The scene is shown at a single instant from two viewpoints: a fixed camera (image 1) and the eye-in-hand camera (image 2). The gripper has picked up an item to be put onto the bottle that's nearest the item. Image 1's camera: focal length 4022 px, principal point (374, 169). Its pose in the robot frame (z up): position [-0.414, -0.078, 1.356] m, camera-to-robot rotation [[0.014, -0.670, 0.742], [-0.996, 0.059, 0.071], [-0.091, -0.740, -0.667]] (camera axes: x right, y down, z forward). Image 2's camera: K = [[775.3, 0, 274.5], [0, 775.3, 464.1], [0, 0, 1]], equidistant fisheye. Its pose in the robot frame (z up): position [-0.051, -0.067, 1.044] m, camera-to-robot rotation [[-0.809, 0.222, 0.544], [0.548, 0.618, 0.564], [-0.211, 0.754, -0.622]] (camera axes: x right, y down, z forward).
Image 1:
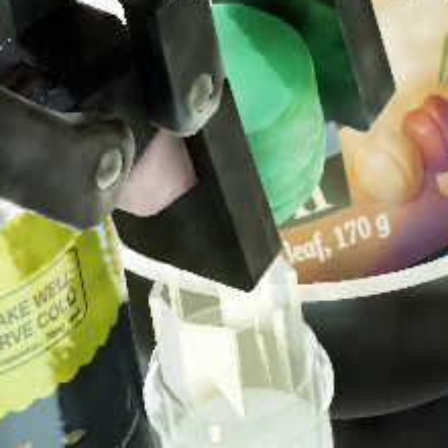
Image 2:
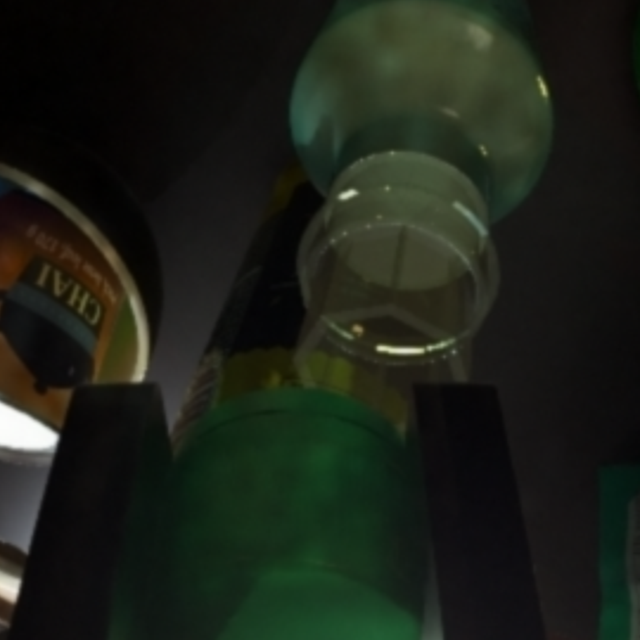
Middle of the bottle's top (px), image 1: (222, 284)
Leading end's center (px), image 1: (234, 161)
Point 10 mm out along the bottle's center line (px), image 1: (213, 231)
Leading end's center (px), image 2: (294, 484)
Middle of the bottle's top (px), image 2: (380, 374)
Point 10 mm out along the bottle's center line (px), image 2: (369, 439)
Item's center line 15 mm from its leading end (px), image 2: (289, 606)
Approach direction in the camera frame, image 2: [0.21, -0.75, 0.62]
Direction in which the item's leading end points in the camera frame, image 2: [0.05, -0.68, 0.73]
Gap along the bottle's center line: 0.0173 m
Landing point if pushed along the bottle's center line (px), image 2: (323, 367)
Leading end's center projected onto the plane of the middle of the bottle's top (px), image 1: (248, 255)
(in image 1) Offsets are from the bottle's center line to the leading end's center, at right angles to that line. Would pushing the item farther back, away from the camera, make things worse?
Yes
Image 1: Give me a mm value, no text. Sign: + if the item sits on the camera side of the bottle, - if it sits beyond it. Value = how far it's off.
-5.0
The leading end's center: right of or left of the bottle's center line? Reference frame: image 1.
Right
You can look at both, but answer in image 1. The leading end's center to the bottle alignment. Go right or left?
Left
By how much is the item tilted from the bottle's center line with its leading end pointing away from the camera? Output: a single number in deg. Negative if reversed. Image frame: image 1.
12
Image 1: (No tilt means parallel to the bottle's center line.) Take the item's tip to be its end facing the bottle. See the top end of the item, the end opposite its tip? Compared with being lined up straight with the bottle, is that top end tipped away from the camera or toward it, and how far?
Toward the camera, 12 degrees.
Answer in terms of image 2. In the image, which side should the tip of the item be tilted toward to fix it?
Right
